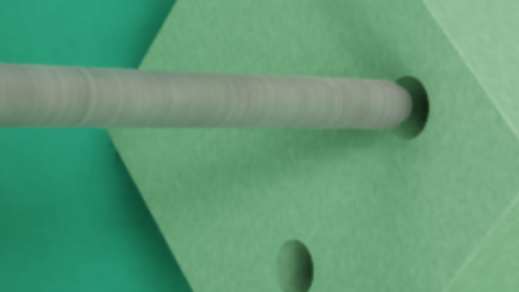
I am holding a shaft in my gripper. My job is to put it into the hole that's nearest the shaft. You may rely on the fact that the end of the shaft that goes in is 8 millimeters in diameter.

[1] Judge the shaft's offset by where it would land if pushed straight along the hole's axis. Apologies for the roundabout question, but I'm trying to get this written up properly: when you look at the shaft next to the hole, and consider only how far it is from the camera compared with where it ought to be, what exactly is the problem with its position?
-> It's too close to the camera
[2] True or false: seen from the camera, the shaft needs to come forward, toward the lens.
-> False
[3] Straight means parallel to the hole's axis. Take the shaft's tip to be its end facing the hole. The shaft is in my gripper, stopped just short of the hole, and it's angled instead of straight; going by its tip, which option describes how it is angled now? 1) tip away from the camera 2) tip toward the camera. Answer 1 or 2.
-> 1
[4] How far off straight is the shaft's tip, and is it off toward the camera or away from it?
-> 9°, away from the camera
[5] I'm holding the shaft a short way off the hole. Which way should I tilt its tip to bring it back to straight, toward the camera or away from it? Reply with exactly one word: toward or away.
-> toward
